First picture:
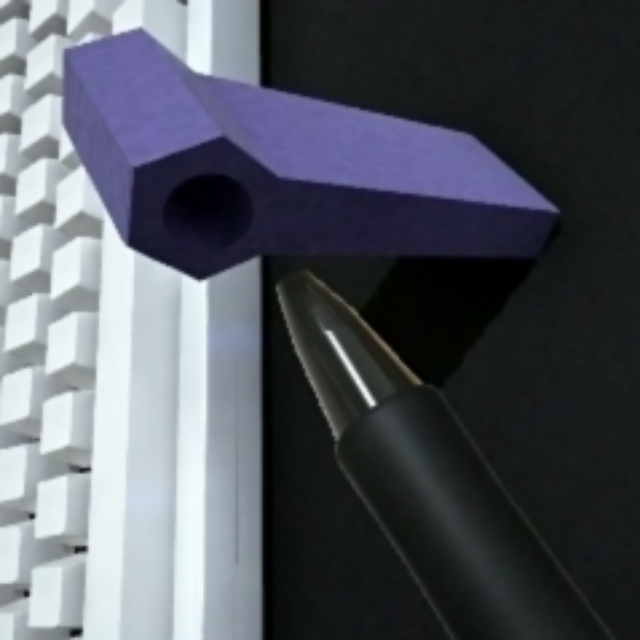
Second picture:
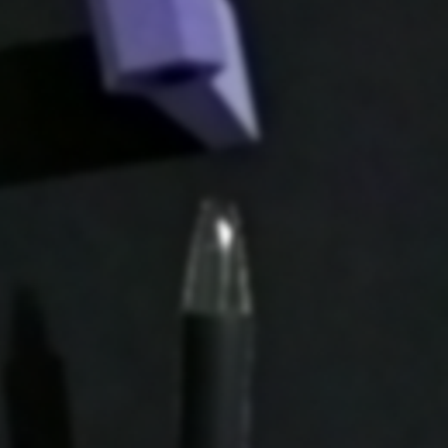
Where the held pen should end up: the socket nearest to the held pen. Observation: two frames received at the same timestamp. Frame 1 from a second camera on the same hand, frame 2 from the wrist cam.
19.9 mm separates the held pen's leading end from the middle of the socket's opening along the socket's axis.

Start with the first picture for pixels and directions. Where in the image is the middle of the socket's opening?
[210, 213]
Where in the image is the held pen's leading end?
[293, 283]
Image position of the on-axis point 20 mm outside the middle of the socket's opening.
[279, 318]
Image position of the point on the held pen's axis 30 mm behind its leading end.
[466, 535]
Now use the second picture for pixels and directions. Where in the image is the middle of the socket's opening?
[167, 78]
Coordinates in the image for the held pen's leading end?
[218, 198]
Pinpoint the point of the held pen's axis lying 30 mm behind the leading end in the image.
[214, 392]
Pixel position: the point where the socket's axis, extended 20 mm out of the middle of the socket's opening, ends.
[190, 203]
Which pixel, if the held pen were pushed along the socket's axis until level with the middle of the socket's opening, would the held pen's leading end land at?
[195, 73]
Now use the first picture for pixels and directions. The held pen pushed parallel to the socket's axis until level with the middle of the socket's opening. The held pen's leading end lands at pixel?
[220, 180]
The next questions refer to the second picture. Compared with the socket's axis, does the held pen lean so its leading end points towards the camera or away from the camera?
towards
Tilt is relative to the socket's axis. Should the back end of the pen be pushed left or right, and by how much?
Right, 10.2°
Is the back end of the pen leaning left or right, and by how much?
Left, 10.2°
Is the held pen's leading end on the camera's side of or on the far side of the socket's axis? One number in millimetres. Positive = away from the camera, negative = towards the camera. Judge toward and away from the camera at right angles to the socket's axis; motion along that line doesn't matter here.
-0.3
